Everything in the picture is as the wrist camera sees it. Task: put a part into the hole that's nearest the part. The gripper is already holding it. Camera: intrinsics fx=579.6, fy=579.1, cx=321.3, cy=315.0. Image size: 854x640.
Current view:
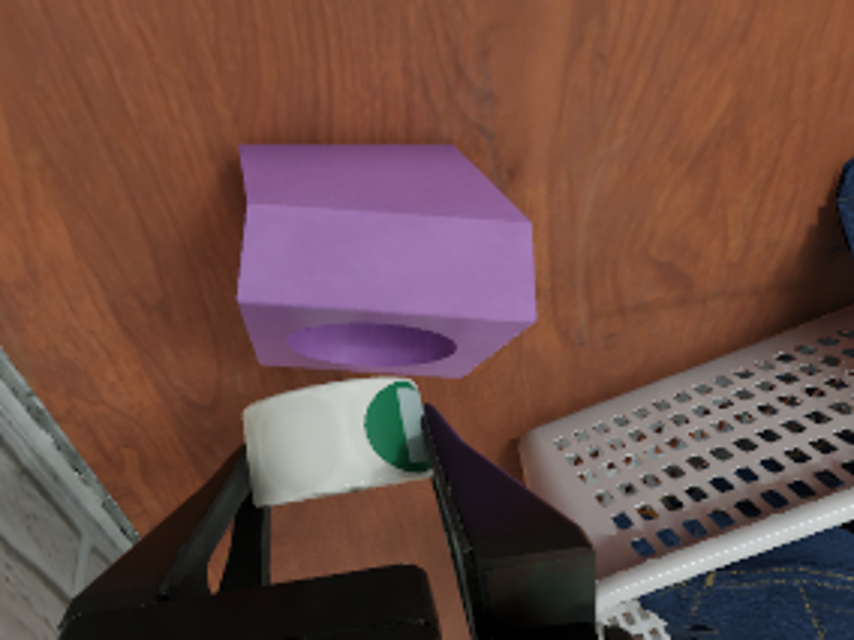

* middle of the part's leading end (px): (329, 397)
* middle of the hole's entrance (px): (370, 347)
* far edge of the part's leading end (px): (330, 409)
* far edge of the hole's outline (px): (367, 366)
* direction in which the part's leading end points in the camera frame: [-0.16, -0.94, 0.29]
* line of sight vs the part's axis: 81 degrees
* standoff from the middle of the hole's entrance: 18 mm
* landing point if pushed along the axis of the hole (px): (332, 339)
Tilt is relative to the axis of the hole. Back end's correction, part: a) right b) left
b
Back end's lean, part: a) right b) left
a
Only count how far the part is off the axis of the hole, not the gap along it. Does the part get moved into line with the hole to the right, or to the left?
right
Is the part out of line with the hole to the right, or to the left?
left
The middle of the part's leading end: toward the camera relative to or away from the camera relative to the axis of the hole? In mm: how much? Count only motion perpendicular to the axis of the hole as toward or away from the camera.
Unclear from this view: somewhere between 19 mm toward and 3 mm toward. I'd look again from closer, or from another side.
